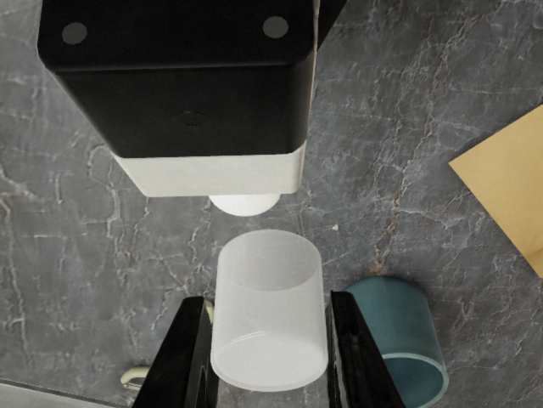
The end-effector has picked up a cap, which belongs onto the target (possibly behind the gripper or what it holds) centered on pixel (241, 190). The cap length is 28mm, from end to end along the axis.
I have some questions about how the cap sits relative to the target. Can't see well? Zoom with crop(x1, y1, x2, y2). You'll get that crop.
crop(80, 98, 390, 408)
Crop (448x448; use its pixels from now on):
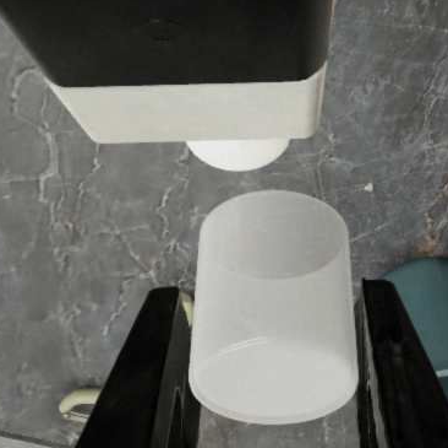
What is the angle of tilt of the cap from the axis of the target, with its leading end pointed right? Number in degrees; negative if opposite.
-0.6
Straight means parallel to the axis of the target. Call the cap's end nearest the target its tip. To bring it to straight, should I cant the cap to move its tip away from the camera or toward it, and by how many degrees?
Tip away from the camera, 7.9°
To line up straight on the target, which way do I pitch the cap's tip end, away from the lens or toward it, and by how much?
Away from the lens, 7.9°
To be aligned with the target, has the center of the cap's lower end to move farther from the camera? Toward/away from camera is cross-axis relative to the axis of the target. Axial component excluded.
yes
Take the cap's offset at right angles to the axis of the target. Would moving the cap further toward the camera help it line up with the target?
No
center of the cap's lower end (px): [274, 238]
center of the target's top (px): [233, 133]
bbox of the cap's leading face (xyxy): [200, 189, 348, 281]
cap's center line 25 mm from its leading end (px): [273, 371]
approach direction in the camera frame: [0.00, -0.62, 0.79]
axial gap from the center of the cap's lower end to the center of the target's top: 30 mm
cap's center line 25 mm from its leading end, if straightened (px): [273, 358]
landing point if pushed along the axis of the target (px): [275, 132]
